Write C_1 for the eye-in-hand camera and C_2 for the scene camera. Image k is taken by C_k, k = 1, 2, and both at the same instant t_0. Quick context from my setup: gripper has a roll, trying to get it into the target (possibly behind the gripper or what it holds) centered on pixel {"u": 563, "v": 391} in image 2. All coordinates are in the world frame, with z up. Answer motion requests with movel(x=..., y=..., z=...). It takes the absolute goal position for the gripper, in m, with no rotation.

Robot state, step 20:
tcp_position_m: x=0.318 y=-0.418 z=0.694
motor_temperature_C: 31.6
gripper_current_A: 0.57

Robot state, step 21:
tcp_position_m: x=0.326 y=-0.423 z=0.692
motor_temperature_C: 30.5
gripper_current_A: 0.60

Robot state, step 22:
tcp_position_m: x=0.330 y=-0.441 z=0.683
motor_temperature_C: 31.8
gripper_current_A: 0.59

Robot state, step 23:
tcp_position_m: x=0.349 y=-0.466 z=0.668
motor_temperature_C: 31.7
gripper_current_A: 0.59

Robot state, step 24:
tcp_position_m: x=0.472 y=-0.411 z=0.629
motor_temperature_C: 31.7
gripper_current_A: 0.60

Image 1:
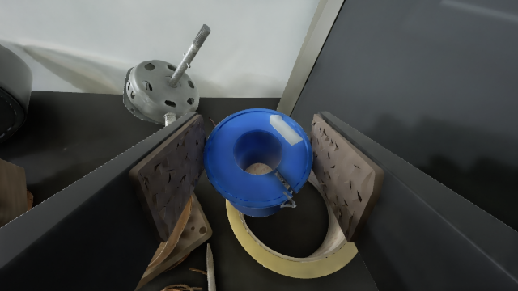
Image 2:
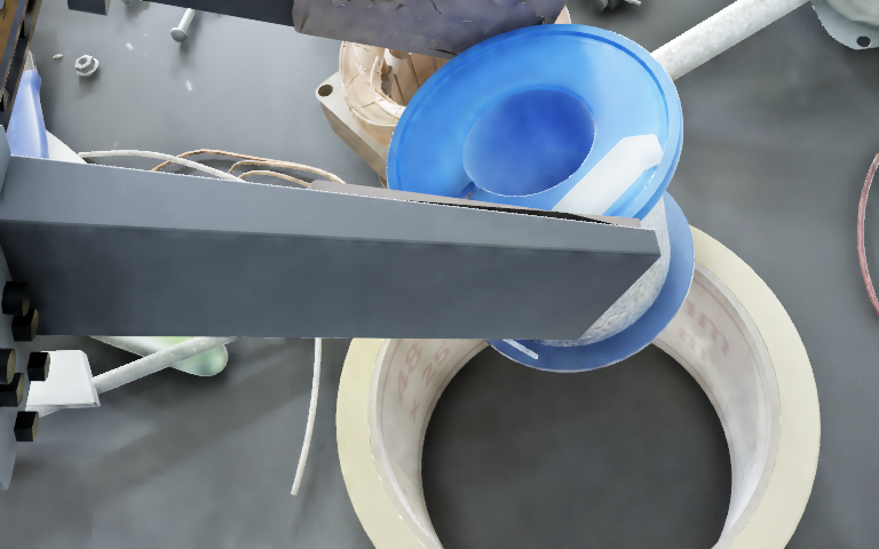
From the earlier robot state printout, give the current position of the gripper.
x=0.472 y=-0.411 z=0.629
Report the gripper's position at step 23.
x=0.349 y=-0.466 z=0.668
